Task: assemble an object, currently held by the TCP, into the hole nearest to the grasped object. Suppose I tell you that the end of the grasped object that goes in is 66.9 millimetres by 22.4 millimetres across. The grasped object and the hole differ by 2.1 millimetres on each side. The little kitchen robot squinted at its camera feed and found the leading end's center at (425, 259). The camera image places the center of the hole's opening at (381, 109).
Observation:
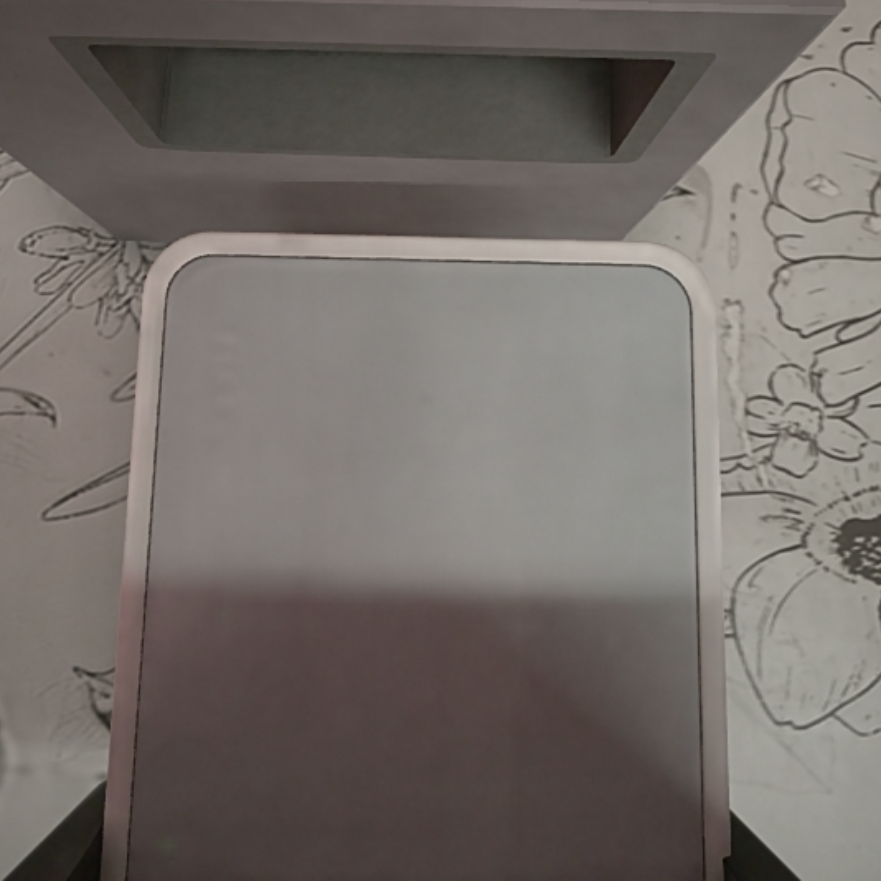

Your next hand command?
Tilt the object's tail end 2° to the near side, pivoting on its leading end. Shift the object 7 mm left. Then push it straight in.
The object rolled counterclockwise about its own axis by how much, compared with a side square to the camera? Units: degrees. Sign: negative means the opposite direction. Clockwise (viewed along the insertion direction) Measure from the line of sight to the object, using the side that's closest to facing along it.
-2
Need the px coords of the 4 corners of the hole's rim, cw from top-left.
(84, 44), (677, 59), (611, 160), (163, 145)
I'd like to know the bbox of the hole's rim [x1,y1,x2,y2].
[84, 44, 677, 160]
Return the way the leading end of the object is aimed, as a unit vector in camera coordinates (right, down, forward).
[0.03, -0.99, 0.12]
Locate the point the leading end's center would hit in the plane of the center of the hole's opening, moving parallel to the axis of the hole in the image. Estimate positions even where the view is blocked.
(430, 110)
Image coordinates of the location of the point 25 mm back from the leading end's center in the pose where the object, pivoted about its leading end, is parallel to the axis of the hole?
(417, 448)
